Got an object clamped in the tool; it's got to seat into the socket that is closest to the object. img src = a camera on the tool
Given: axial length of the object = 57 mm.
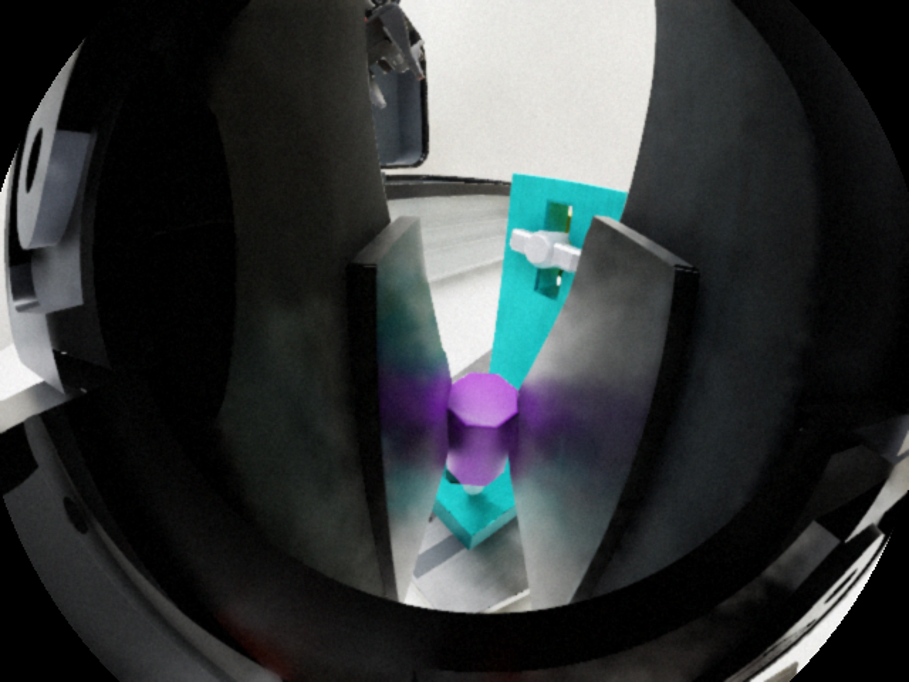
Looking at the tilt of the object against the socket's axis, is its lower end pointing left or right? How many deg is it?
1.7° right
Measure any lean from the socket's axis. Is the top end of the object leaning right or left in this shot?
Left.
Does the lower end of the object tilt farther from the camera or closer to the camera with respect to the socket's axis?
farther
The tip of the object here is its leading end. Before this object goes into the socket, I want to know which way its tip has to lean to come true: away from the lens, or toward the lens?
Toward the lens
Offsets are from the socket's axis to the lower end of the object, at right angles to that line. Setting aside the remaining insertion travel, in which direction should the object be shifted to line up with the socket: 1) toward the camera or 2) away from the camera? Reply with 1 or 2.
2
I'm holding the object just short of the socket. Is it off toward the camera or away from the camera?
It's off toward the camera.
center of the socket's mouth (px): [456, 473]
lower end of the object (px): [472, 489]
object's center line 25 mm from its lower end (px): [476, 459]
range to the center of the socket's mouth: 13.8 cm
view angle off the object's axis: 23.1°
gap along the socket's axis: 2.6 mm
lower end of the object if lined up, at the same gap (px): [457, 469]
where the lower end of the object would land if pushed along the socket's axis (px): [471, 492]
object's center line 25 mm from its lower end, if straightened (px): [479, 446]
